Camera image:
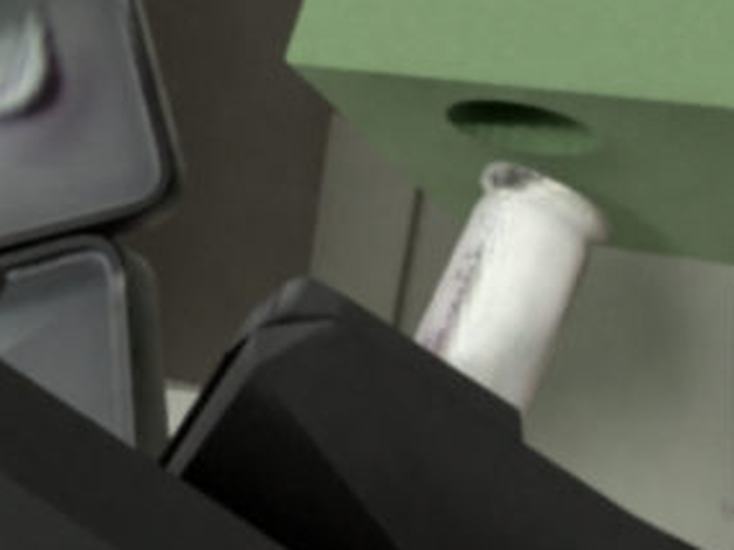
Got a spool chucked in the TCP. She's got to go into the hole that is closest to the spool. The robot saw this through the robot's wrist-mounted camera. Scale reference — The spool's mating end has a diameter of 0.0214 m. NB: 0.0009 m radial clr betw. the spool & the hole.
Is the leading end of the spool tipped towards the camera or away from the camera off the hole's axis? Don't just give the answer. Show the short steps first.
If it were straight, the spool would be seen about 77° from end-on
It's seen about 80° from end-on
Its rear end leans 80 - 77 = 3° away from the camera, so its leading end points towards the camera
=> towards
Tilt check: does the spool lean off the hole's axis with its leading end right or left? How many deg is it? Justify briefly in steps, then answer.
Leading end at (549,191)
20 mm back along its center line: (496,319)
If it were straight, that would be at (528,330)
The difference has a component of 33.7 px left
At about 6.79 px/mm, that's 33.7 / 6.79 = 5.0 mm
Its rear end leans asin(5.0 / 20) = 14° that way, so its leading end points right
=> 14 deg right
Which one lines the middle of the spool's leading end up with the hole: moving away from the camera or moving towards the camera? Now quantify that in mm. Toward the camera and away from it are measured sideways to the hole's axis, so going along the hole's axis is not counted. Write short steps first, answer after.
Leading end at (549,191), hole at (521,129)
Gap along the axis ≈ 4.7 mm
Pushed straight in, it lands at (554,162)
Its miss has a component of 26.4 px away from the camera
Scale that way ≈ 1.83 px/mm
Offset = 26.4 / 1.83 = 14.4 mm
=> 14.4 mm towards
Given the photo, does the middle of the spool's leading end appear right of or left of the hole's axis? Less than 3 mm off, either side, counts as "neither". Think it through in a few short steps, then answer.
Leading end at (549,191), hole at (521,129)
Gap along the axis ≈ 4.7 mm
Pushed straight in, it lands at (554,162)
Its miss has a component of 37.1 px right
Scale that way ≈ 6.46 px/mm
Offset = 37.1 / 6.46 = 5.7 mm
=> right
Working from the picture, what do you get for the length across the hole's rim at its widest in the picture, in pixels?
158
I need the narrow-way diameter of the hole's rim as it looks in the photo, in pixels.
47
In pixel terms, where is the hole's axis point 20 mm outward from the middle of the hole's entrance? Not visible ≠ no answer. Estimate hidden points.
(497,272)
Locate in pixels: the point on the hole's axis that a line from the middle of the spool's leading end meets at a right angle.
(516,160)
